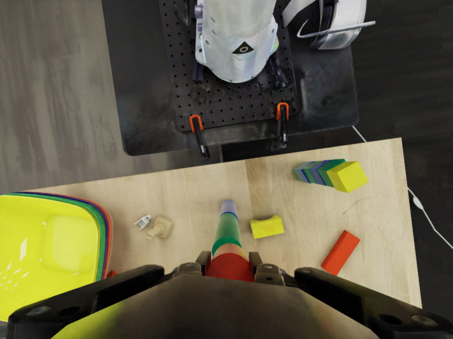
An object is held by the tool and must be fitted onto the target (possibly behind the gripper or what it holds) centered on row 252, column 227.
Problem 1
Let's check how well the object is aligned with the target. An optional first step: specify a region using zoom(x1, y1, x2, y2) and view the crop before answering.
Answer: zoom(170, 179, 330, 339)
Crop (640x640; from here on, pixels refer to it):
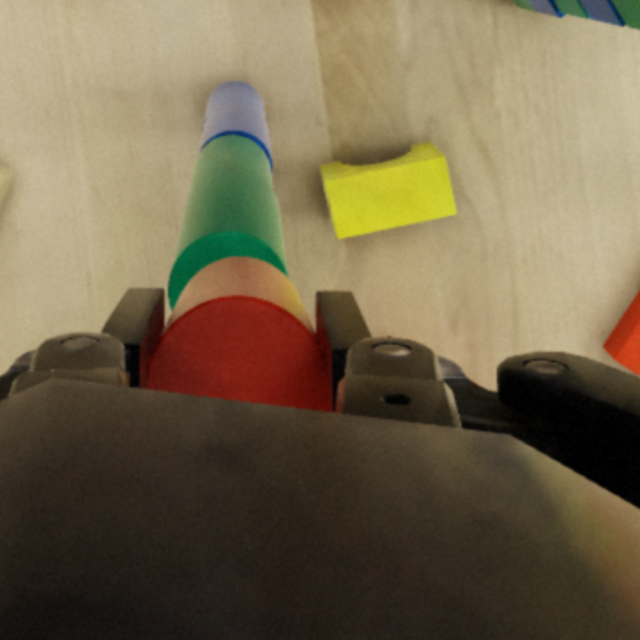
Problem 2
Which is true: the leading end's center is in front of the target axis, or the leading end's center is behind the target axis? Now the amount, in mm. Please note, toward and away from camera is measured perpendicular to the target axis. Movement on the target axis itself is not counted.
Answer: Behind, 1 mm
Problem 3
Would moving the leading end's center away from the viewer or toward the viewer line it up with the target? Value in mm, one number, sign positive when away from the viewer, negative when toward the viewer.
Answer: -1
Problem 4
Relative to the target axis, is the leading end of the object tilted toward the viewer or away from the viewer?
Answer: Away
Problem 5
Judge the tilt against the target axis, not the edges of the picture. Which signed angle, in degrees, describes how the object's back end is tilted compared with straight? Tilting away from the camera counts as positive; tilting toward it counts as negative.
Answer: -15°
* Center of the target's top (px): (228, 292)
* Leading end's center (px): (240, 326)
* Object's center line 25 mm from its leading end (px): (239, 350)
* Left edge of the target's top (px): (166, 290)
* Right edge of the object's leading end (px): (307, 328)
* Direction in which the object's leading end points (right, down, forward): [0.02, 0.23, 0.97]
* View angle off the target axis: 23°
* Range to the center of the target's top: 21.9 cm
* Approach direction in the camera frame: [0.02, -0.03, 1.00]
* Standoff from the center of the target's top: 17 mm
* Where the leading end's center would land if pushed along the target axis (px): (240, 294)
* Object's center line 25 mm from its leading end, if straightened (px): (240, 386)
